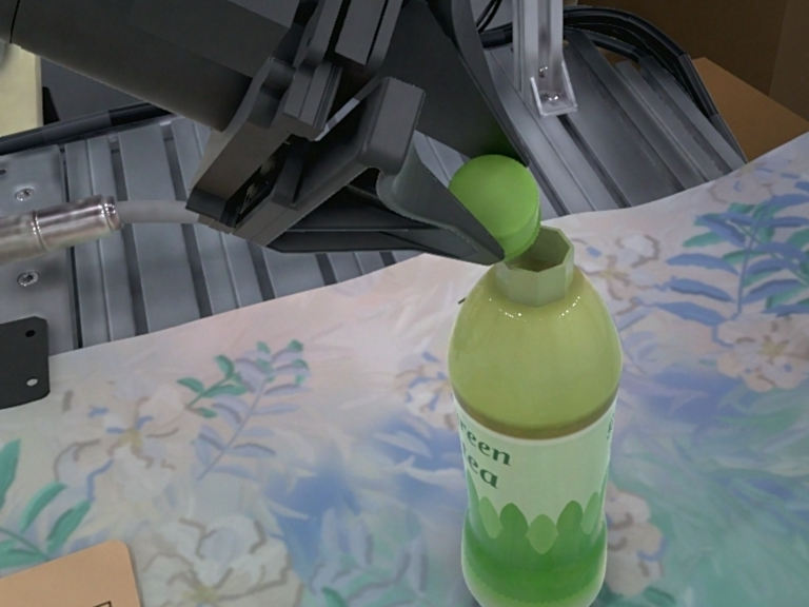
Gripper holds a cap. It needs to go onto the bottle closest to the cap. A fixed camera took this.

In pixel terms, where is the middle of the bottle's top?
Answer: [534, 248]
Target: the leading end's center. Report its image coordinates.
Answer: [492, 217]
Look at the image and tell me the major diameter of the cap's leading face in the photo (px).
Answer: 98 px
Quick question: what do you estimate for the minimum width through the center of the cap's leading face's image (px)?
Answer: 90 px
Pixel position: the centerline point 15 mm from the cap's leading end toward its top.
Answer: [491, 200]
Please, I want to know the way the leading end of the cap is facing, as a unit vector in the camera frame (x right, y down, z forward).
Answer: [0.08, 0.29, 0.95]
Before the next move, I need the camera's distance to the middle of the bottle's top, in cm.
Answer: 36.9 cm
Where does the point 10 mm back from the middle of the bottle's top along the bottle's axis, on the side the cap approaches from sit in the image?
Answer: [534, 226]
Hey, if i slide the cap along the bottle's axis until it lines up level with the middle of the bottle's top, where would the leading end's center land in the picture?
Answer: [492, 240]
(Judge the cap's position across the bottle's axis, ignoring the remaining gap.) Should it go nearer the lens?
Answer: Yes
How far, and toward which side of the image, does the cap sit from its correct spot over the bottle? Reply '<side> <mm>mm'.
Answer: left 14mm
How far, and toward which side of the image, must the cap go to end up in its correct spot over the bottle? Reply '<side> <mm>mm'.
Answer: right 14mm
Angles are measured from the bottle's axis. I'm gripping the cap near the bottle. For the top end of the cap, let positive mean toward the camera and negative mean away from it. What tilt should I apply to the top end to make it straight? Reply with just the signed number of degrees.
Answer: -28
